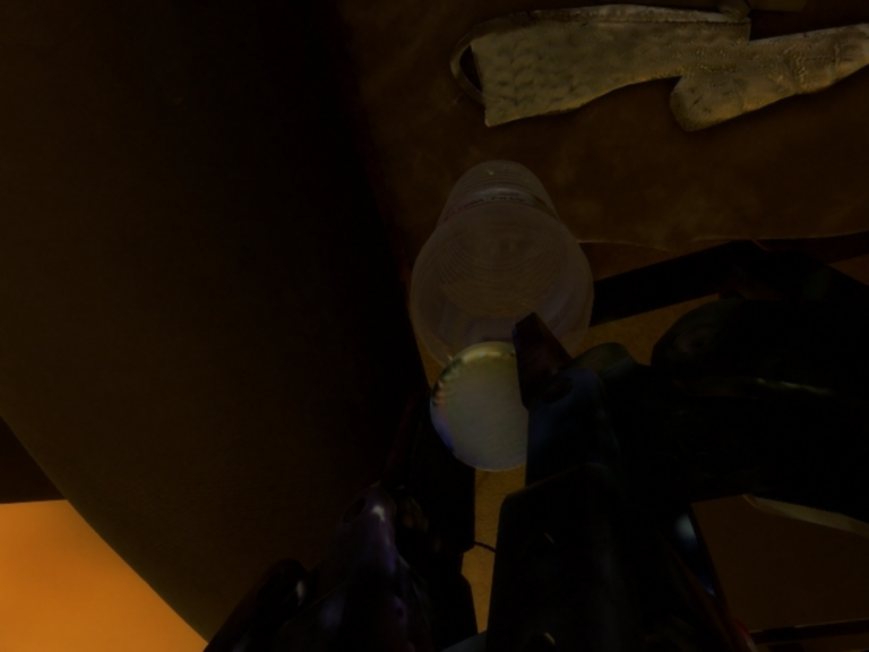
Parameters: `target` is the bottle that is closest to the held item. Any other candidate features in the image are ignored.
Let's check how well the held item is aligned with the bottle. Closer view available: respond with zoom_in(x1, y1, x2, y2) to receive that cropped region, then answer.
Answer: zoom_in(380, 270, 600, 490)
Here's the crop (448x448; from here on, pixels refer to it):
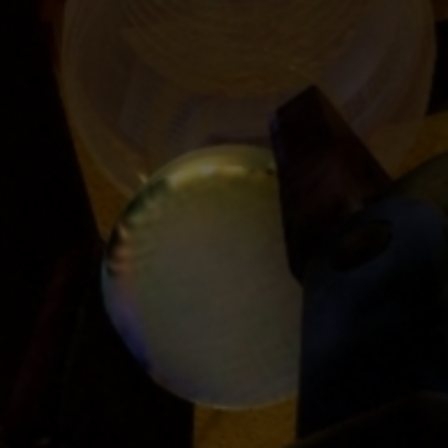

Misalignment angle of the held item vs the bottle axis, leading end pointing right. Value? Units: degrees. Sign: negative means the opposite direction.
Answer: 8

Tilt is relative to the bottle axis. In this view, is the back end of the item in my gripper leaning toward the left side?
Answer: Yes

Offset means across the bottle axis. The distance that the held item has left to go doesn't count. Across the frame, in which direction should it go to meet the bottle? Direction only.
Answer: right

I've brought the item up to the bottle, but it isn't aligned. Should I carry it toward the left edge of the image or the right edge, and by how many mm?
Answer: The right edge, 1.7 mm

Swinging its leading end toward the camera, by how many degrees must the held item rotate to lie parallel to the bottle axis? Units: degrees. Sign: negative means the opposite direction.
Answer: 18

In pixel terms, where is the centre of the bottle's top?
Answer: [248, 194]

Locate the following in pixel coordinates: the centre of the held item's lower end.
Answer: [236, 262]

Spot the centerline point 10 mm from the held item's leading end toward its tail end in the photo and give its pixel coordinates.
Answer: [224, 290]

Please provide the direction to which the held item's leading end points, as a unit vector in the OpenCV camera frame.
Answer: [0.26, -0.15, 0.95]

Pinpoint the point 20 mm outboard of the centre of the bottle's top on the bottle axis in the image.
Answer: [251, 285]

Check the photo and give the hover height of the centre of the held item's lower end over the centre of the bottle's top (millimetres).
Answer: 15.2

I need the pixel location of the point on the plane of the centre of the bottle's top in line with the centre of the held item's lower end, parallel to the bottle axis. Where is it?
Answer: [235, 196]

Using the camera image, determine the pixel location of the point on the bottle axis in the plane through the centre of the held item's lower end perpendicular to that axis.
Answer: [250, 260]
